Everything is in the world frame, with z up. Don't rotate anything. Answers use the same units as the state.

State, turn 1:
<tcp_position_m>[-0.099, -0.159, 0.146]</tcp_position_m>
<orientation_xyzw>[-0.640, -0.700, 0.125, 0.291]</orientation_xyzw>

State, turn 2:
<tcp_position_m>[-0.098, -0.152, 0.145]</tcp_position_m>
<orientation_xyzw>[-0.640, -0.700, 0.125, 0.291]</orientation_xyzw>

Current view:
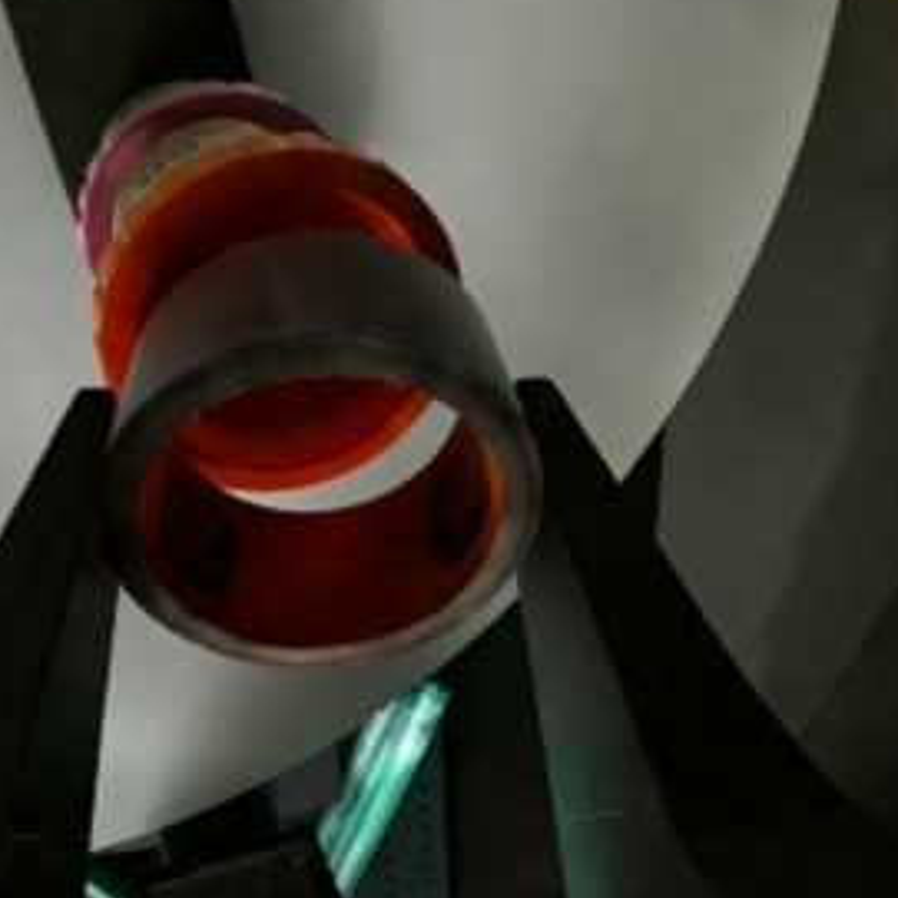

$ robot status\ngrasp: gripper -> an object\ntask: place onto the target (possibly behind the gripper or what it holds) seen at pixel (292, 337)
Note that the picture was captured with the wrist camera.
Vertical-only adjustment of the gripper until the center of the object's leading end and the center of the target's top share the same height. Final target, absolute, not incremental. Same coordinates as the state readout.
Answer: [-0.098, -0.152, 0.138]

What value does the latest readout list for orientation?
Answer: [-0.640, -0.700, 0.125, 0.291]

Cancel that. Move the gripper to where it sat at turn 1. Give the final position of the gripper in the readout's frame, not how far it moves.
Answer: [-0.099, -0.159, 0.146]
